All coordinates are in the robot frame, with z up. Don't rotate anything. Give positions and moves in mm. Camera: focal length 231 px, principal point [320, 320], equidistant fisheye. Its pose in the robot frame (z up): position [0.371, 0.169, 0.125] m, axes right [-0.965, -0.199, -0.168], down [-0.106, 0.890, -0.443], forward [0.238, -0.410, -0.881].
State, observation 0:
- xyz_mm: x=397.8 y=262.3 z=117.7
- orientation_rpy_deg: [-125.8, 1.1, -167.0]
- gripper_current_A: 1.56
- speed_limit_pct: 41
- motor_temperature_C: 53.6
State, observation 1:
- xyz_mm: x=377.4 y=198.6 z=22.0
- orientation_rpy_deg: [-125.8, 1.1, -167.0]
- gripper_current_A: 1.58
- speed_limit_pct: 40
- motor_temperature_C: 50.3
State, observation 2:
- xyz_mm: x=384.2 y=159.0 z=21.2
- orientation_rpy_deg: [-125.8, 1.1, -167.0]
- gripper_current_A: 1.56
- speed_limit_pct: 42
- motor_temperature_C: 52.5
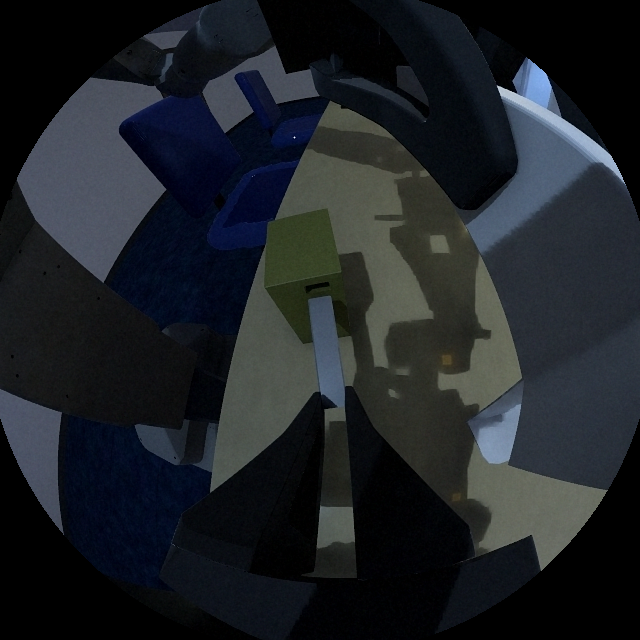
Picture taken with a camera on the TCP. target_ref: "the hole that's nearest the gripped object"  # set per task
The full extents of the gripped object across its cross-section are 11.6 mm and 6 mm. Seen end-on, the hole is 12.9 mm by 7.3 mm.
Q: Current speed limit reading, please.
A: 42%
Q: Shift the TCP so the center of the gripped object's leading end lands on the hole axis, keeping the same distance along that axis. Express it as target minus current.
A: x=0.2 y=0.1 z=2.8
